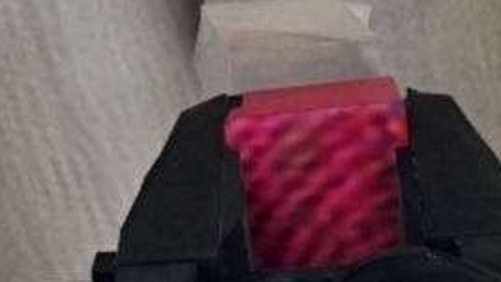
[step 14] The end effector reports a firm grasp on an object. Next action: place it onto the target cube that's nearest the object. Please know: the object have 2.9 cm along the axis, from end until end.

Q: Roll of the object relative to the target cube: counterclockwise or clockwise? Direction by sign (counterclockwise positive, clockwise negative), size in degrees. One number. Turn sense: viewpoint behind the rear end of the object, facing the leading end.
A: 5.9
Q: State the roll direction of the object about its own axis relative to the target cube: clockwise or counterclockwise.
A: counterclockwise
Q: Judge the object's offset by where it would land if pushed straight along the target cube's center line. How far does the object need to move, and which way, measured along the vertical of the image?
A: 3.2 mm toward the top
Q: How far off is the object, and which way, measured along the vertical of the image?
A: 3.2 mm toward the bottom
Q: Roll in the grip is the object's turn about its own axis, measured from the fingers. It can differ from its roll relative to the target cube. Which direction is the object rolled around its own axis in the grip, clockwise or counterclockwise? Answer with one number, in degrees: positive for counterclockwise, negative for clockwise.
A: 1.8
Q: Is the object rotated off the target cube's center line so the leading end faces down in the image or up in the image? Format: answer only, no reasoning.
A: down
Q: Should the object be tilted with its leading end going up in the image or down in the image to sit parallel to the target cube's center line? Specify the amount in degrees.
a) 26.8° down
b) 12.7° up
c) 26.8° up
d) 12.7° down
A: b
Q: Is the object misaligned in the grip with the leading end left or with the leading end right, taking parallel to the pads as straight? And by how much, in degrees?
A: 0.2° right
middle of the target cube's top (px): (306, 117)
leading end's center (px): (325, 160)
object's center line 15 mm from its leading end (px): (324, 179)
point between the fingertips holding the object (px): (322, 149)
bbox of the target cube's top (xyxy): [229, 38, 383, 193]
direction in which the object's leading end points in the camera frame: [0.09, -0.23, 0.97]
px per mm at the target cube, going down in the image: 4.8
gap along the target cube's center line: 13.0 mm
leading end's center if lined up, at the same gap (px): (325, 144)
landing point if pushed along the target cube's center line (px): (306, 132)
